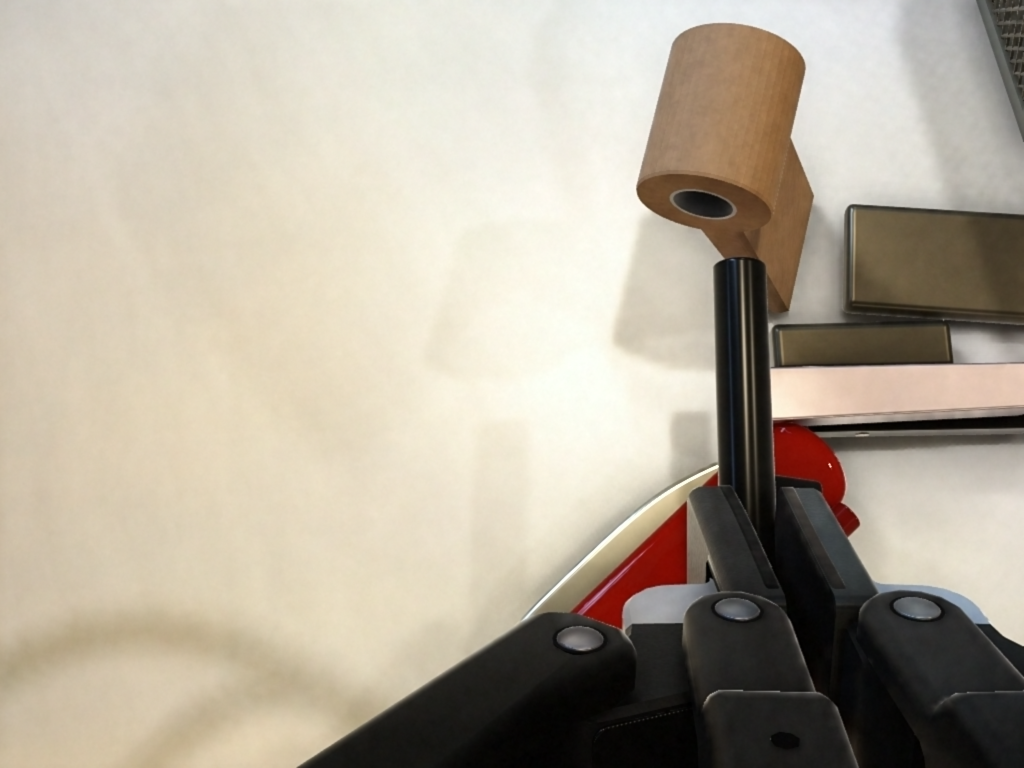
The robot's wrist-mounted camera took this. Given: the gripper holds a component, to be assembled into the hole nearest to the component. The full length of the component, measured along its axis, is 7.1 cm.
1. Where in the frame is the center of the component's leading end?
(739, 265)
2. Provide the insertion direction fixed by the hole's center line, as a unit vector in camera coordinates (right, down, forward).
[0.25, -0.95, 0.19]
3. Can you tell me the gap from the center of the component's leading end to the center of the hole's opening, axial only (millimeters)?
10.6
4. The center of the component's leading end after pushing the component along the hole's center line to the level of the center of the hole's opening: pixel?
(752, 206)
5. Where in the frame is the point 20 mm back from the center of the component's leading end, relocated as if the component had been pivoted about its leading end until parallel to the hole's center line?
(712, 380)
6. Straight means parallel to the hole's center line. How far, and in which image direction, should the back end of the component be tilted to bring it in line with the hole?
14° to the left
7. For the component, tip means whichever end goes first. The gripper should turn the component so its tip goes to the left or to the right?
So the tip goes to the right.
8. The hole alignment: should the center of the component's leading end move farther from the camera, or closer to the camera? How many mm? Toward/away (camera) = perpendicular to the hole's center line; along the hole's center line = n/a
3.5 mm farther
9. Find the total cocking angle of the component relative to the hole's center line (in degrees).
14
